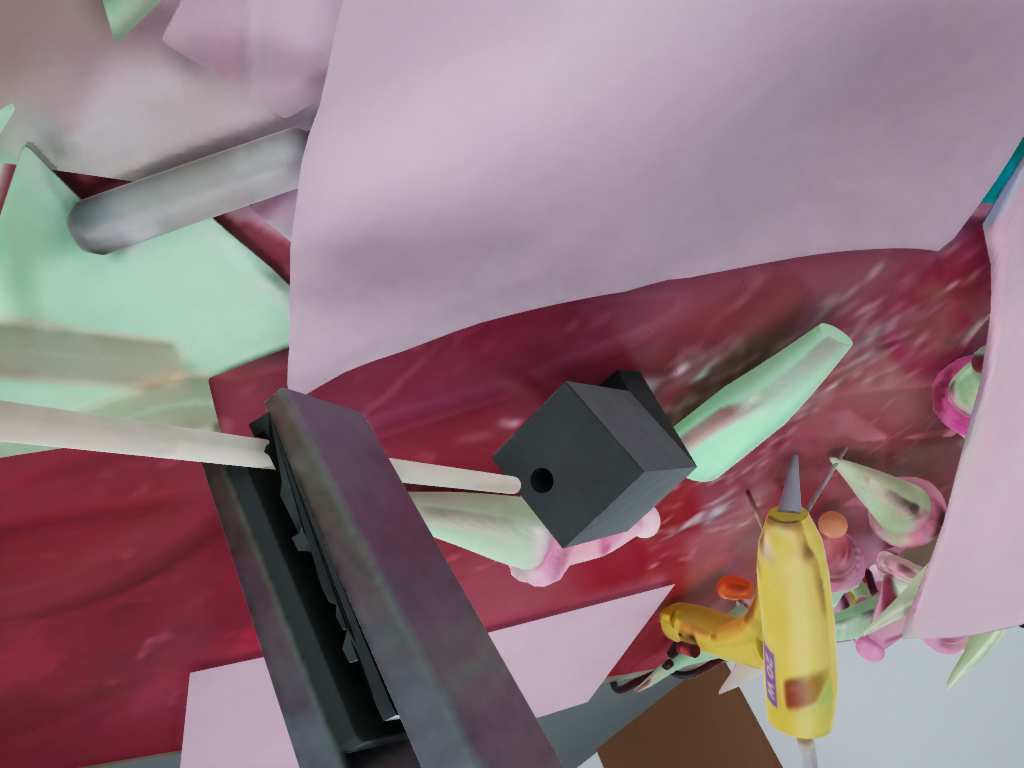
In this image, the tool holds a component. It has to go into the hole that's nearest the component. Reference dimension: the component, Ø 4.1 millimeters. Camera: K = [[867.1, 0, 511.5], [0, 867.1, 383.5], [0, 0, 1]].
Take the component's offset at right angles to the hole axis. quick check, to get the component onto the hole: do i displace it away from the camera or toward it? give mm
away from the camera, 2 mm

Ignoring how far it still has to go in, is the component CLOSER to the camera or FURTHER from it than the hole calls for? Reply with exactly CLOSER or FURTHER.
CLOSER

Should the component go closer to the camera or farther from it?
Farther

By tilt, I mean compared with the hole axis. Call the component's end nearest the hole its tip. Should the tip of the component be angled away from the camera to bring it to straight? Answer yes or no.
no

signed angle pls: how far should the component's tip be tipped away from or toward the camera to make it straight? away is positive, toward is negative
-3°

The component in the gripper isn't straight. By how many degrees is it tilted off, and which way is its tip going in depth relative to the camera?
3°, tip away from the camera

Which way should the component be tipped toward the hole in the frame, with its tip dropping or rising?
rising

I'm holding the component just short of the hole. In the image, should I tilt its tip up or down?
Up

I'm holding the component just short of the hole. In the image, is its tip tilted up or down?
Down
